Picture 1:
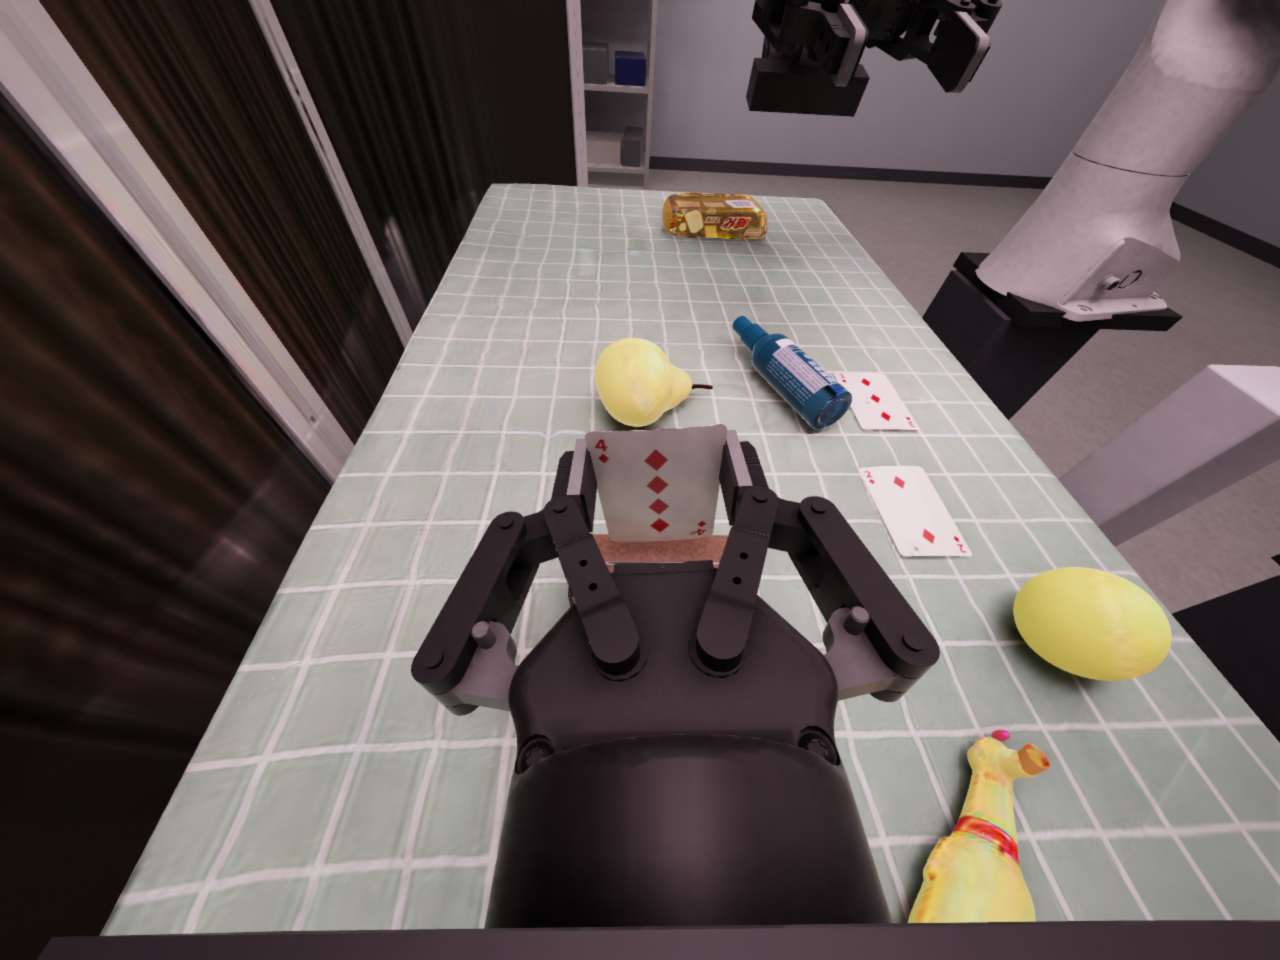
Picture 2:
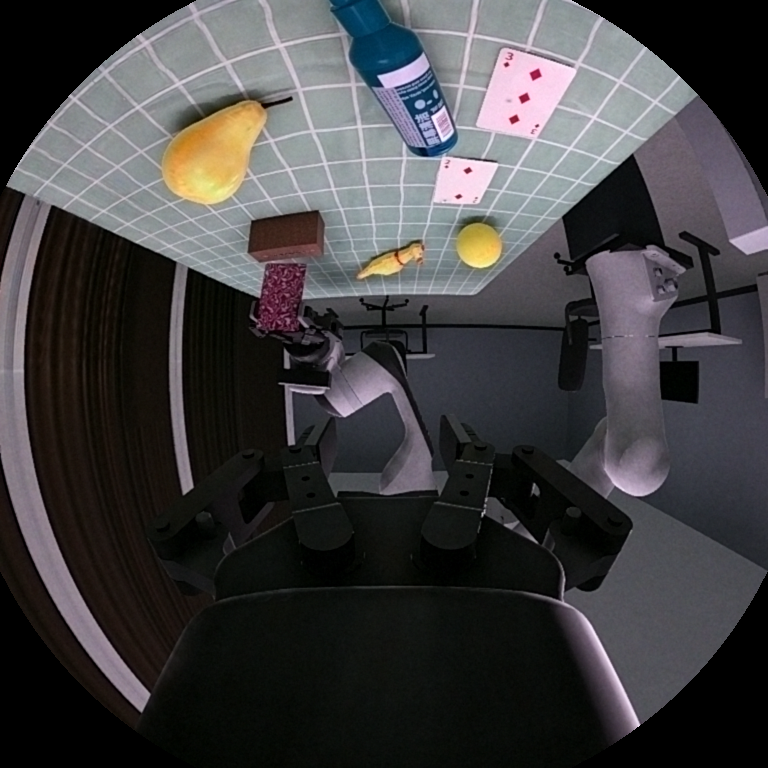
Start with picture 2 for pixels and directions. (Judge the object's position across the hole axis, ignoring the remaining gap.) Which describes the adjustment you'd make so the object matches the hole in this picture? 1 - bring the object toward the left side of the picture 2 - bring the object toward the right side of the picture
2
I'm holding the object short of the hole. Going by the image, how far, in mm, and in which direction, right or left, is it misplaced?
2 mm, left
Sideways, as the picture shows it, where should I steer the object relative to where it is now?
Further right
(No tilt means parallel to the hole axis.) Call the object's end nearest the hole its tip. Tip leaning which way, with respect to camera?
Toward the camera.
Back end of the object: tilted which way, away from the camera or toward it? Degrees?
Away from the camera, 3.1°
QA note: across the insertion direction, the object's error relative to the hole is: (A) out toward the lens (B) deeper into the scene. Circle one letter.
A
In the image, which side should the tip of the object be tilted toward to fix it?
Left
